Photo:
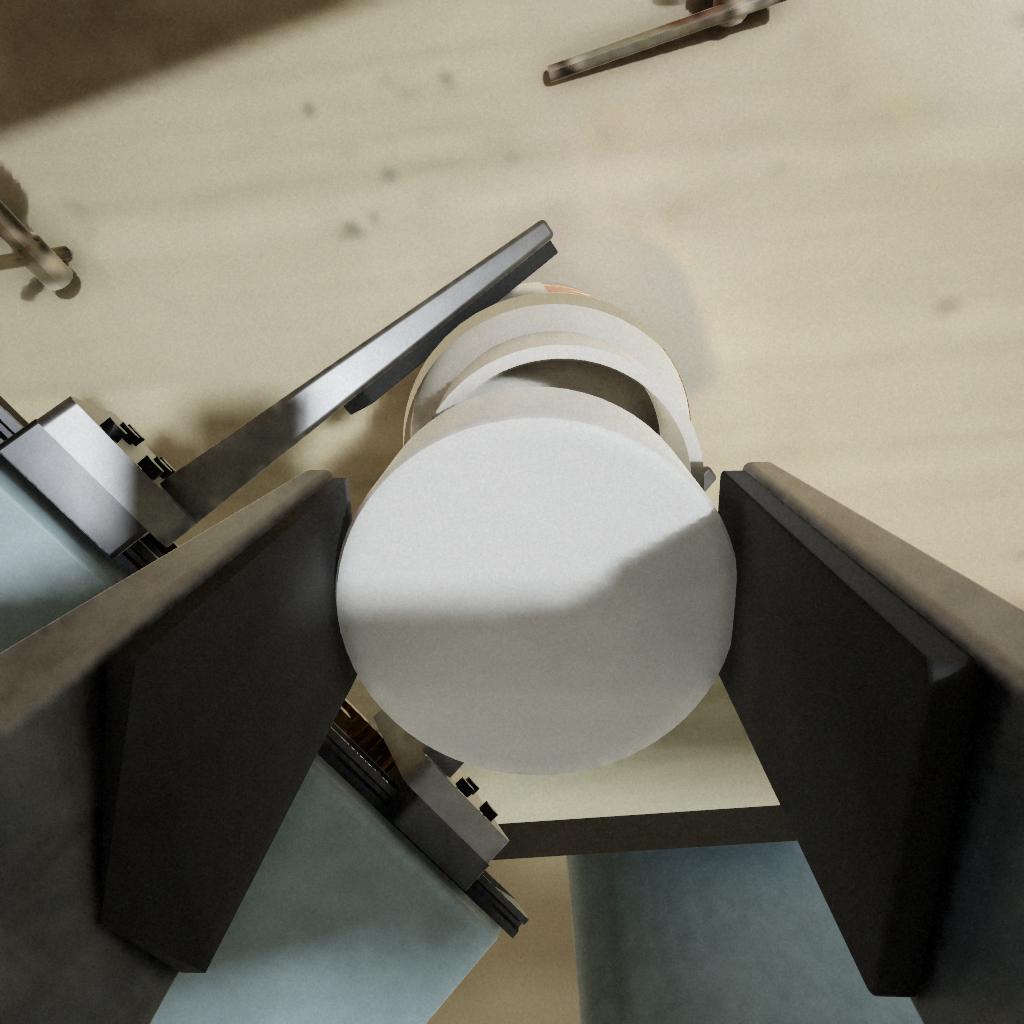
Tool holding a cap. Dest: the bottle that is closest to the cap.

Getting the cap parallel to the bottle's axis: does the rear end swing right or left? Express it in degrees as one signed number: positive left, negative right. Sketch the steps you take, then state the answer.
Leading end at (535, 554)
10 mm back along its center line: (535, 582)
If it were straight, that would be at (536, 584)
The difference has a component of 0.7 px left
At about 7.02 px/mm, that's 0.7 / 7.02 = 0.1 mm
Its rear end leans asin(0.1 / 10) = 1° that way, so its leading end points right
Final answer: -1

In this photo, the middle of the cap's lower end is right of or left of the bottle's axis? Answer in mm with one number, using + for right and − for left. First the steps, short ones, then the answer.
Leading end at (535, 554), bottle at (558, 493)
Gap along the axis ≈ 5.8 mm
Pushed straight on, it lands at (534, 539)
Its miss has a component of 27.3 px left
Scale that way ≈ 6.17 px/mm
Offset = 27.3 / 6.17 = 4.4 mm
Final answer: -4.4

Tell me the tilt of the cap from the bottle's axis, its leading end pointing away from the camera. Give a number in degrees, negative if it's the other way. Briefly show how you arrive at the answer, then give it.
If it were straight, the cap would be seen about 25° from end-on
It's seen about 24° from end-on
Its rear end leans 25 - 24 = 1° towards the camera, so its leading end points away from the camera
Final answer: 1

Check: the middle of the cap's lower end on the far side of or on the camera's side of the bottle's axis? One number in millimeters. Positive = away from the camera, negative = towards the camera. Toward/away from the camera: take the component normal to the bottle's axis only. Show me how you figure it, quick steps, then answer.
Leading end at (535, 554), bottle at (558, 493)
Gap along the axis ≈ 5.8 mm
Pushed straight on, it lands at (534, 539)
Its miss has a component of 44.3 px away from the camera
Scale that way ≈ 5.71 px/mm
Offset = 44.3 / 5.71 = 7.8 mm
Final answer: 7.8

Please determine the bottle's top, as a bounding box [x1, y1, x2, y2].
[413, 344, 706, 618]

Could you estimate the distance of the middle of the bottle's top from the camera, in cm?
10.6 cm
